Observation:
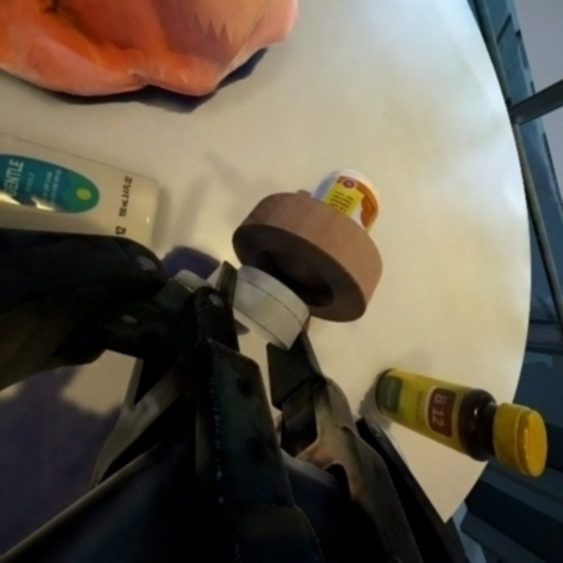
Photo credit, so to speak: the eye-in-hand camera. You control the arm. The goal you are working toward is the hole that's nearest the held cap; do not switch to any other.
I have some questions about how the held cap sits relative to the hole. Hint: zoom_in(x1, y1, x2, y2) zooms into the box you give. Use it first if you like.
zoom_in(210, 200, 370, 360)
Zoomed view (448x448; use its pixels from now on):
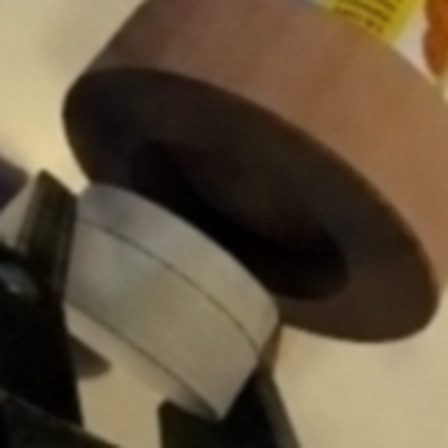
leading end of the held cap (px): [177, 259]
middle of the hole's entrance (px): [232, 227]
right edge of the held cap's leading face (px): [273, 325]
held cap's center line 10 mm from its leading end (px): [142, 309]
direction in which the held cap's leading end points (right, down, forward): [0.54, -0.78, 0.31]
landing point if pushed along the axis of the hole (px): [212, 206]
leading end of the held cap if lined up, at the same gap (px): [199, 280]

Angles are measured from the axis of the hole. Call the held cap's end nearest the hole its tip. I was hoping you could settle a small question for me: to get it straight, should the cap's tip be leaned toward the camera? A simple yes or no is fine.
No

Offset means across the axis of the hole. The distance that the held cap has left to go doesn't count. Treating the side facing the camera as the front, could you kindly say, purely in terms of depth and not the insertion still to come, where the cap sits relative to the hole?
In front of it

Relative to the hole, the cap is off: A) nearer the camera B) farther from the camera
A
